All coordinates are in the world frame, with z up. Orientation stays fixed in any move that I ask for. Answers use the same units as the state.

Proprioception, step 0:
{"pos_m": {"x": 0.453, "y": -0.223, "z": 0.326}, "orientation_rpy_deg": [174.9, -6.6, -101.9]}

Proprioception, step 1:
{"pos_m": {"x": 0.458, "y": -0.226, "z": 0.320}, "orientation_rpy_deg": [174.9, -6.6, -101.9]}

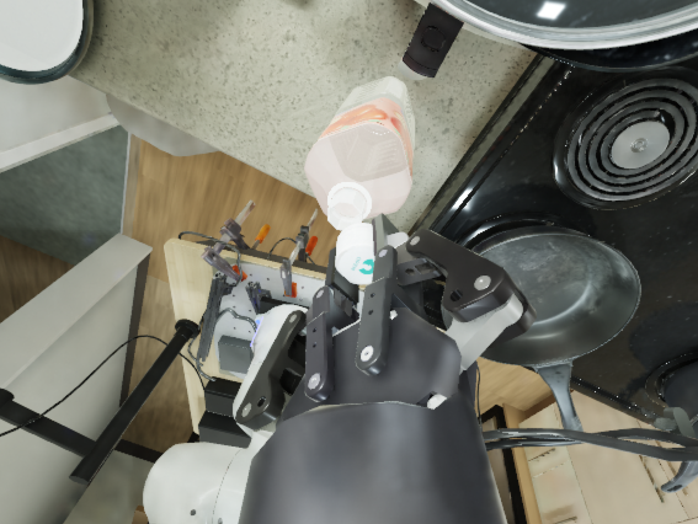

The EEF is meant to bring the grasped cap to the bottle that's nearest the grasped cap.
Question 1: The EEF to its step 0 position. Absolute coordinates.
{"x": 0.453, "y": -0.223, "z": 0.326}

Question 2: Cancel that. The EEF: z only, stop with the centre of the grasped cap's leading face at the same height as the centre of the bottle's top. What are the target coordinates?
{"x": 0.458, "y": -0.226, "z": 0.295}
